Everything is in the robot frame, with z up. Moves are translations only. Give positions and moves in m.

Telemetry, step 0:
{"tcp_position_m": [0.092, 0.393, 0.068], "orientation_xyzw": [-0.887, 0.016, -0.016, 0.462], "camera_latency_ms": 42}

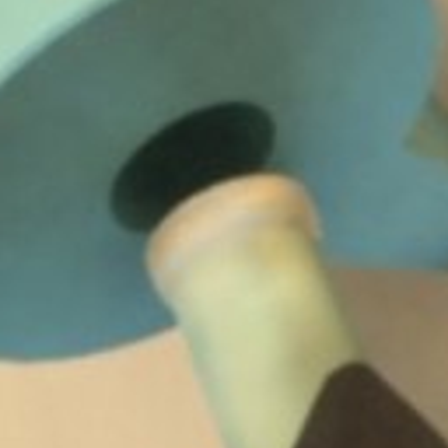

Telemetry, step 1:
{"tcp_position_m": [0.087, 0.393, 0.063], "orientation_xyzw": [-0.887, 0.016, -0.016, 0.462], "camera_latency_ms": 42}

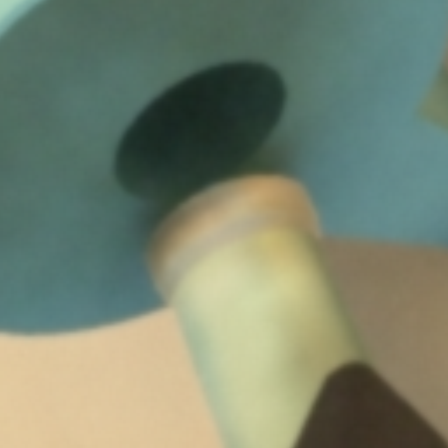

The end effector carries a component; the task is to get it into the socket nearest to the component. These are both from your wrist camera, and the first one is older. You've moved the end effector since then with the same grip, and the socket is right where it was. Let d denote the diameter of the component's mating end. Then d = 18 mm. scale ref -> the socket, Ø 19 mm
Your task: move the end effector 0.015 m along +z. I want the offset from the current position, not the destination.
[0.000, 0.000, 0.015]
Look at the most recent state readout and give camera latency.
42 ms
